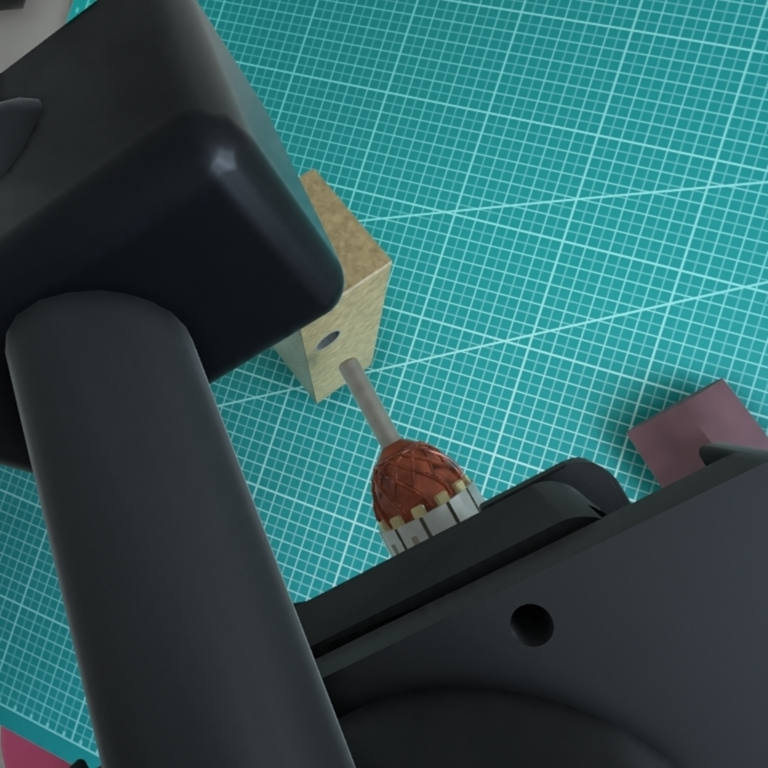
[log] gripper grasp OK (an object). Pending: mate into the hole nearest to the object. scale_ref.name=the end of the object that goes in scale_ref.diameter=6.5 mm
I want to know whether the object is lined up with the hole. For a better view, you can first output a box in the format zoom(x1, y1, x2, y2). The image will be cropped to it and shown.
zoom(260, 320, 450, 510)
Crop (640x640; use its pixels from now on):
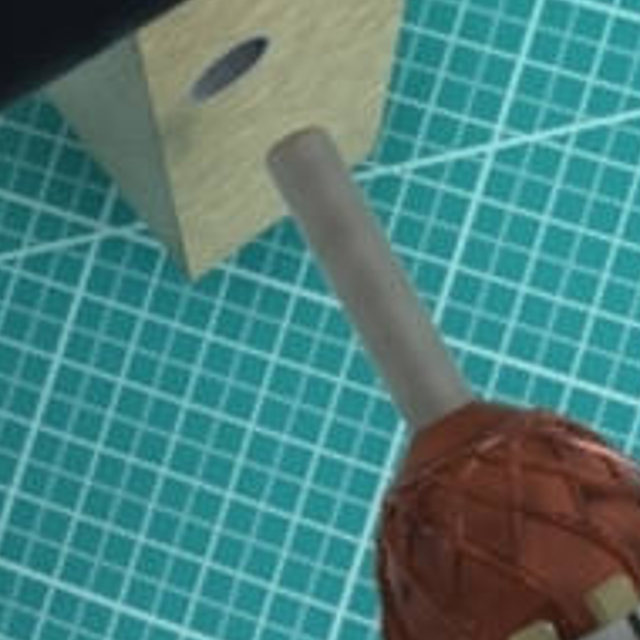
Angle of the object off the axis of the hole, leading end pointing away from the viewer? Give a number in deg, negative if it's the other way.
-2
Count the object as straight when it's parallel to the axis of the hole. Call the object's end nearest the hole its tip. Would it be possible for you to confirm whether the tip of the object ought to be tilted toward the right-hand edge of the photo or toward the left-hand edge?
It ought to be tilted toward the left-hand edge.
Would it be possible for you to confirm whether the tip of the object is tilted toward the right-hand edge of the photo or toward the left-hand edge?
It is tilted toward the right-hand edge.
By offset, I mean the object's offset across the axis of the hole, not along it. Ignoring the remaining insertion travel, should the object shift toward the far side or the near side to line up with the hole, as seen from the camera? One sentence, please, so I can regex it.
It should shift toward the far side.
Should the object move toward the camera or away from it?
away
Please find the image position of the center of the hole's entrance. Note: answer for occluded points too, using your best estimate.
x=230, y=68
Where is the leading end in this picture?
x=291, y=139
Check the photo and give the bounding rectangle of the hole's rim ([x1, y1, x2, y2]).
[191, 36, 268, 99]
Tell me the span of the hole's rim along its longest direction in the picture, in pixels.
94
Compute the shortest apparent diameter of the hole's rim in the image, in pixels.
28
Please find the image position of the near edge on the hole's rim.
x=220, y=56
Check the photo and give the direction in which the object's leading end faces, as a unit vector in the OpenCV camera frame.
[-0.48, -0.87, 0.13]
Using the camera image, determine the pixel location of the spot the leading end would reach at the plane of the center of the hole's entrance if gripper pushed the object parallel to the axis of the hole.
x=225, y=55
